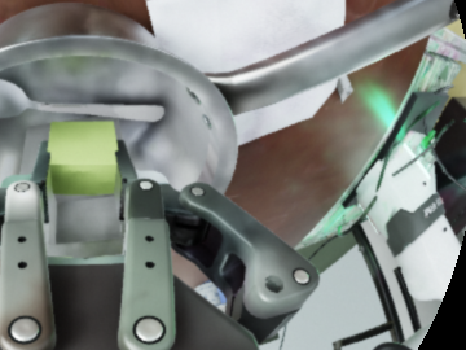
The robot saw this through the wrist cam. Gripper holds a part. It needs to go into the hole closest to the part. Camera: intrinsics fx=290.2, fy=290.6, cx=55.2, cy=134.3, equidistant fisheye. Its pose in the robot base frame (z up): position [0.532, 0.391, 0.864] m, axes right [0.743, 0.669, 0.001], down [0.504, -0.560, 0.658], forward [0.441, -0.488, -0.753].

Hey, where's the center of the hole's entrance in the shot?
x=83, y=211
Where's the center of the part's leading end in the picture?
x=82, y=176
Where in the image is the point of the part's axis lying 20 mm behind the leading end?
x=82, y=147
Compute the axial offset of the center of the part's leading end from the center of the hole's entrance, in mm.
5 mm
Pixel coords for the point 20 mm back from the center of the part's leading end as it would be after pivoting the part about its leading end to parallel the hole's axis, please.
x=76, y=149
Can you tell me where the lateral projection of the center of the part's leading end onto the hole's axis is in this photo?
x=82, y=205
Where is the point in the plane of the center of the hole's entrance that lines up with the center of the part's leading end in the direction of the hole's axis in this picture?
x=83, y=182
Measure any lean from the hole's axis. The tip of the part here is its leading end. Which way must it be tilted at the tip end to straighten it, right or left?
right
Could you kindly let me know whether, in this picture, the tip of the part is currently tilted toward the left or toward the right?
The tip is tilted toward the left.
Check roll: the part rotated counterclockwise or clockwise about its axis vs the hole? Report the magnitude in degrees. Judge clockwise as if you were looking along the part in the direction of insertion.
clockwise, 1°
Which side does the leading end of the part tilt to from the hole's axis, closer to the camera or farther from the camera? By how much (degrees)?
closer, 3°
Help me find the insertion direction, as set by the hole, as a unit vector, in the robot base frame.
[0.81, -0.58, 0.00]
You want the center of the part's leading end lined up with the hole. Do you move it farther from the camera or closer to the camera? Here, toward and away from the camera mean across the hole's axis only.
closer
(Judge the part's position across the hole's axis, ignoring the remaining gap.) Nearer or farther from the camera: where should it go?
nearer
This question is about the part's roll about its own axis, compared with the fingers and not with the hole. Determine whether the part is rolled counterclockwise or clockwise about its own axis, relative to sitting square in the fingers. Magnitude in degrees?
0°
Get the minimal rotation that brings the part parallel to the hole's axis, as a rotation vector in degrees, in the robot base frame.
[2, 3, 9]
